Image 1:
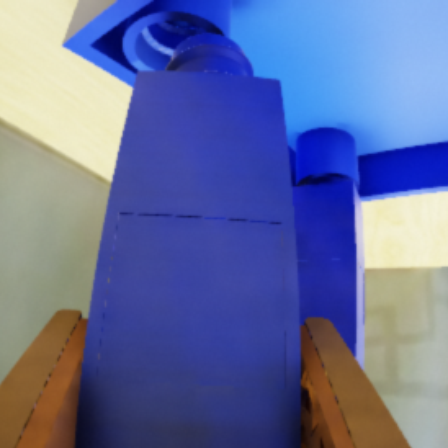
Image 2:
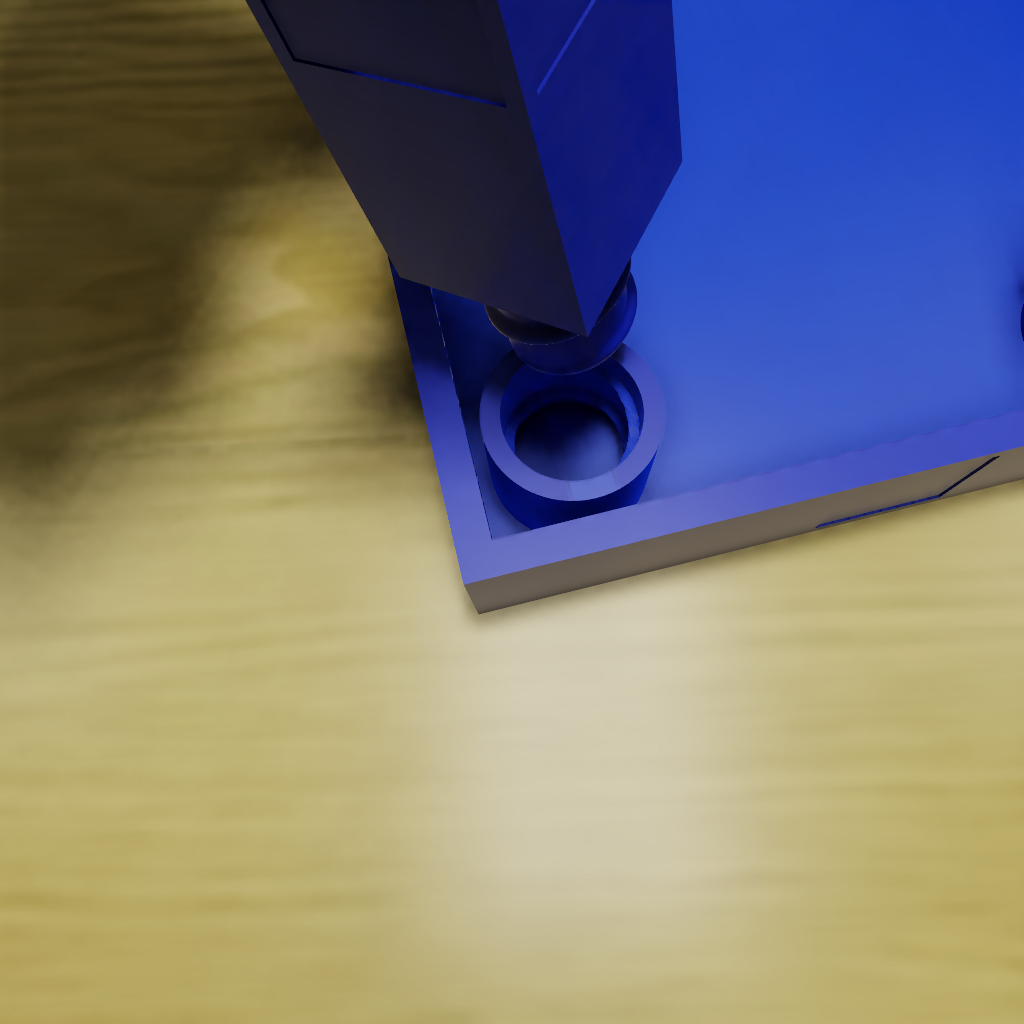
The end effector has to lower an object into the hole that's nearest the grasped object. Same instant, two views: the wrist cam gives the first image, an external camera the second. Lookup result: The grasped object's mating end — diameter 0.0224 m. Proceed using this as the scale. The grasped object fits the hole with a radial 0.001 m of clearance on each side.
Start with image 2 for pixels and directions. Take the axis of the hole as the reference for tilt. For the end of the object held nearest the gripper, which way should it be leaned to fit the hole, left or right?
right
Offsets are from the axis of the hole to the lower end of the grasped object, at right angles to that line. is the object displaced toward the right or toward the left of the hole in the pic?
toward the left
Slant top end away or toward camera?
toward
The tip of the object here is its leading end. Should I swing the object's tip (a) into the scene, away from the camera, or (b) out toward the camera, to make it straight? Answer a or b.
a
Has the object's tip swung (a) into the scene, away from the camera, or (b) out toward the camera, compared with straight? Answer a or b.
b
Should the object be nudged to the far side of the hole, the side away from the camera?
No
